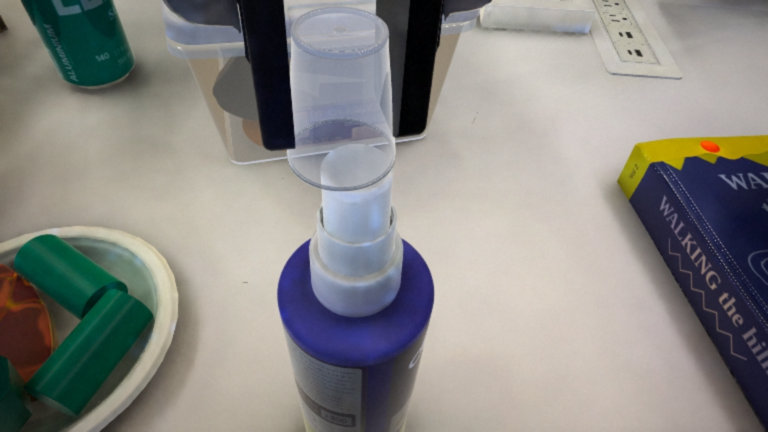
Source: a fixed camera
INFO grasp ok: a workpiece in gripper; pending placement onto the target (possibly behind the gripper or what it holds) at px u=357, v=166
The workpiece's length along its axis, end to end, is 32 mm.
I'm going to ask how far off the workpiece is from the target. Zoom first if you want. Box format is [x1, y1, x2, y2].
[230, 20, 470, 260]
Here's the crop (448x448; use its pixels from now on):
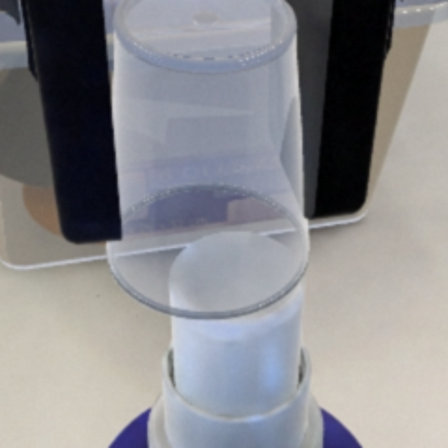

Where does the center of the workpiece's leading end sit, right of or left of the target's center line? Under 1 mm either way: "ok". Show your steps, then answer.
Leading end at (208, 249), target at (237, 272)
Gap along the axis ≈ 2.0 mm
Pushed straight on, it lands at (208, 261)
Its miss has a component of 28.6 px left
Scale that way ≈ 7.77 px/mm
Offset = 28.6 / 7.77 = 3.7 mm
So: Left

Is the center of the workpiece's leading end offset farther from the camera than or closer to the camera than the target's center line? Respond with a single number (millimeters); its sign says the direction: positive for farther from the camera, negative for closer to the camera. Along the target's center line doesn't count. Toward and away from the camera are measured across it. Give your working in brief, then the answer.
Leading end at (208, 249), target at (237, 272)
Gap along the axis ≈ 2.0 mm
Pushed straight on, it lands at (208, 261)
Its miss has a component of 11.6 px farther from the camera
Scale that way ≈ 5.28 px/mm
Offset = 11.6 / 5.28 = 2.2 mm
So: 2.2

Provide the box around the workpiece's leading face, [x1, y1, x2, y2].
[106, 187, 309, 321]

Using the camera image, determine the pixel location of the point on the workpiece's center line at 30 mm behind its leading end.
(206, 30)

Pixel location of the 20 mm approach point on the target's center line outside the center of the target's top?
(238, 141)

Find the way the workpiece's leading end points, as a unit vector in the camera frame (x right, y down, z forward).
[-0.06, 0.66, 0.75]
